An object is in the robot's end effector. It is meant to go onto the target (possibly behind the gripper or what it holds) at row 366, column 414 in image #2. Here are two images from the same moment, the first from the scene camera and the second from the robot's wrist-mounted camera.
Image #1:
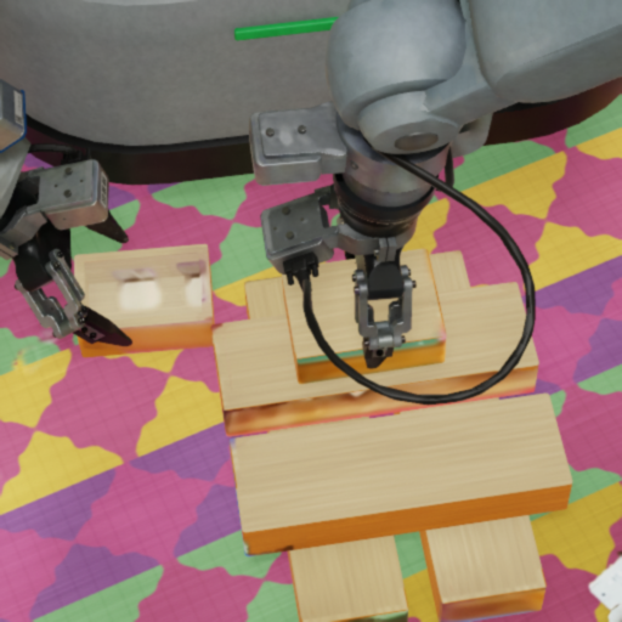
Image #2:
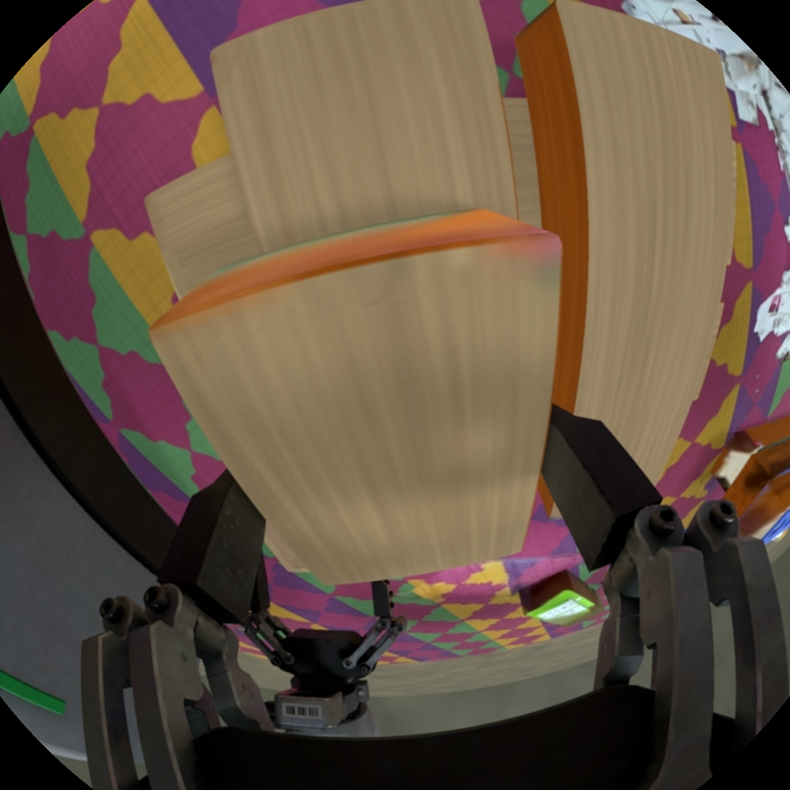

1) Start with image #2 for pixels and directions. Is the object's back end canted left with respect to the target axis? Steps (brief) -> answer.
Leading end at (386, 396)
30 mm back along its center line: (393, 462)
If it were straight, that would be at (386, 462)
The difference has a component of 6.3 px right
At about 3.75 px/mm, that's 6.3 / 3.75 = 1.7 mm
Its back end leans asin(1.7 / 30) = 3° that way, so its leading end points left
So: no
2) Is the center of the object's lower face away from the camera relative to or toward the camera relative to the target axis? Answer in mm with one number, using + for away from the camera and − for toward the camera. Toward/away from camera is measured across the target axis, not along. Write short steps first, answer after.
Image #2: leading end at (386, 396), target at (414, 366)
Image #1: leading end at (363, 329), target at (373, 344)
Let g be the gap along the axis, d the offset away from image #2's camera, and s the offset to the right in image #2
s ≈ -10.1 mm
In image #2 it looks 8.4 mm out along the axis: 0.51 g + 0.86 d + 0.07 s = 8.4
In image #1 it looks -7.7 mm across the axis (right is positive): -1.0 d + 0.07 s = -7.7
Solving: g = 6.1 mm, d = 7.0 mm
So: 7.0
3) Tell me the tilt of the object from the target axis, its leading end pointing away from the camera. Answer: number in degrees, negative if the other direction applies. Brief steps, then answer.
If it were straight, the object would be seen about 35° from end-on
It's seen about 36° from end-on
Its back end leans 36 - 35 = 1° away from the camera, so its leading end points toward the camera
So: -1
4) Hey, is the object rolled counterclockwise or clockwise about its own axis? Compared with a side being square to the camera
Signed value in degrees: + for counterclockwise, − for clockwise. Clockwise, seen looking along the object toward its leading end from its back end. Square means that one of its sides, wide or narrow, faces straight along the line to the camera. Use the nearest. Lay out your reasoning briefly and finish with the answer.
Across its leading end, its midline runs from (278, 417) to (498, 374)
Square to the camera, that would run from (274, 408) to (497, 384)
So it's rolled about 6° counterclockwise
So: 6
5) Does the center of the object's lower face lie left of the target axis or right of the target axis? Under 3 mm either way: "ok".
left
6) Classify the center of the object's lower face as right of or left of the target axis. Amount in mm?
left, 10.1 mm
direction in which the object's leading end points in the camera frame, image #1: [0.04, 0.51, 0.86]
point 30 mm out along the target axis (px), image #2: (422, 424)
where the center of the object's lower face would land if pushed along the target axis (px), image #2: (386, 386)
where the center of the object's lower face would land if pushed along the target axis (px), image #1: (363, 333)
